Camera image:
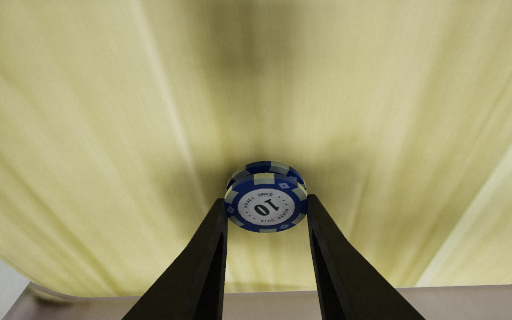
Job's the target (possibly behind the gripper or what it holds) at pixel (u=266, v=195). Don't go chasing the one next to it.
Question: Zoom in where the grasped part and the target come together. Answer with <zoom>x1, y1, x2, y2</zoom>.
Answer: <zoom>210, 110, 350, 250</zoom>
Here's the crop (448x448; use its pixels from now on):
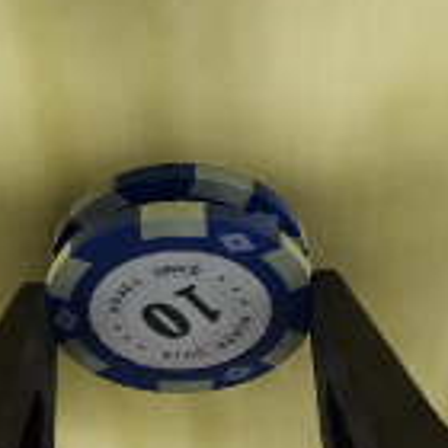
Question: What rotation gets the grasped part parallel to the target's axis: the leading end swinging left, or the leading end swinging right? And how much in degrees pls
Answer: 0 degrees
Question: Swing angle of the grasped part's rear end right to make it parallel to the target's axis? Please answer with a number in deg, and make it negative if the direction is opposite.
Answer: 0
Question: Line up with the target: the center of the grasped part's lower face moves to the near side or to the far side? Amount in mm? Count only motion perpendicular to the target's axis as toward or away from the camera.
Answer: 0.7 mm to the far side
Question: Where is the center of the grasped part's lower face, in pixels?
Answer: (179, 298)
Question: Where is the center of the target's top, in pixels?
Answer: (179, 273)
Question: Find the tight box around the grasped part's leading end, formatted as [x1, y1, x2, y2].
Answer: [47, 200, 313, 377]
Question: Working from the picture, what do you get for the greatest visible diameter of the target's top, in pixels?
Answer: 256
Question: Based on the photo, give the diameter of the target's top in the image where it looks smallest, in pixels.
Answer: 172
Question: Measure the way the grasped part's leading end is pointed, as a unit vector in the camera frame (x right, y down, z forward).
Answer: [0.01, -0.64, 0.77]
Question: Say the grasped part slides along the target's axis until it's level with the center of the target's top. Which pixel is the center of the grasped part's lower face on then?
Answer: (179, 270)
